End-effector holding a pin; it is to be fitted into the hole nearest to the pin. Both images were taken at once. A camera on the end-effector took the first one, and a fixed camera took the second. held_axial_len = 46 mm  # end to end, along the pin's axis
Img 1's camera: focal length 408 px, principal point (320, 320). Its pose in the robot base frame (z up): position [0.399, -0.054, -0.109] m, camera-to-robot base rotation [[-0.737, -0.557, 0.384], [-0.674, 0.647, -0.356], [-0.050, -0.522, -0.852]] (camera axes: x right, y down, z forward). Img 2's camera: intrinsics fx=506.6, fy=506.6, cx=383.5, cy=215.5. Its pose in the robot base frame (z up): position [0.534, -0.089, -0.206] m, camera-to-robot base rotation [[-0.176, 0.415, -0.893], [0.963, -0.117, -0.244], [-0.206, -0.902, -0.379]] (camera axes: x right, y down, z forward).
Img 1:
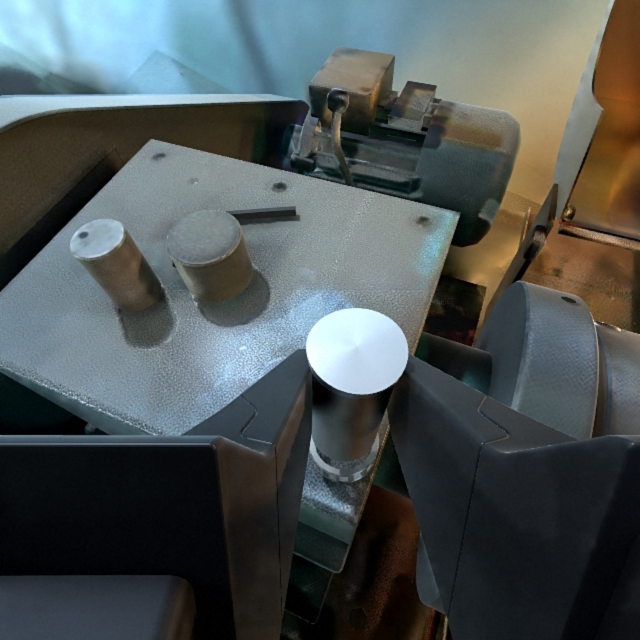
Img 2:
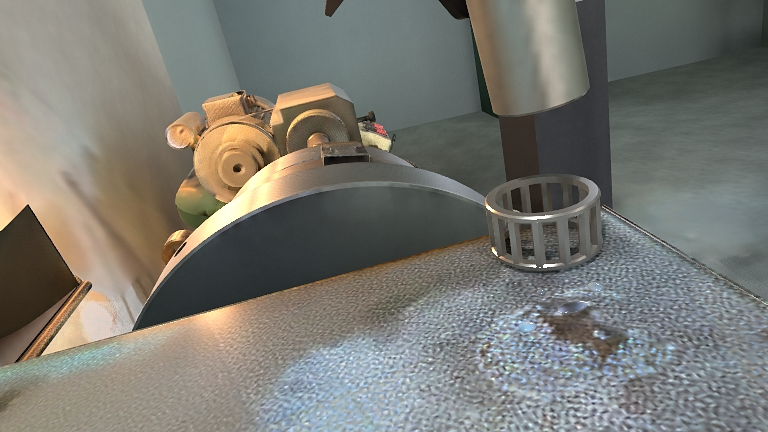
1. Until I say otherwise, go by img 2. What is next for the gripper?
Swing the pin's tail end 6.3° right, pivoting on its leading end. Move the pin 1.8 mm left and 1.9 mm towards the camera. Then slide it straight in.
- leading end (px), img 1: (343, 429)
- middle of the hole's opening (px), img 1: (343, 438)
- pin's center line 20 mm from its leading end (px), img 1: (348, 399)
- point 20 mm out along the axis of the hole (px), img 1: (343, 420)
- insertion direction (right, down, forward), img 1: [0.05, 0.52, 0.85]
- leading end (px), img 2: (540, 100)
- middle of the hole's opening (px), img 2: (540, 193)
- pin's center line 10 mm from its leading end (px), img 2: (530, 53)
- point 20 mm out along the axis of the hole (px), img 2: (531, 105)
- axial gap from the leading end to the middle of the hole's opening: 20.3 mm
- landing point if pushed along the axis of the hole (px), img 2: (548, 189)
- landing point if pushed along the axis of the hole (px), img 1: (343, 446)
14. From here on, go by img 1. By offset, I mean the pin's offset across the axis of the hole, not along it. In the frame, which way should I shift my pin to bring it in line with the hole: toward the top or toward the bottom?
top
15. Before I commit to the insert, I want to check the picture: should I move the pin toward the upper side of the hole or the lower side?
Move it toward the upper side in the picture.
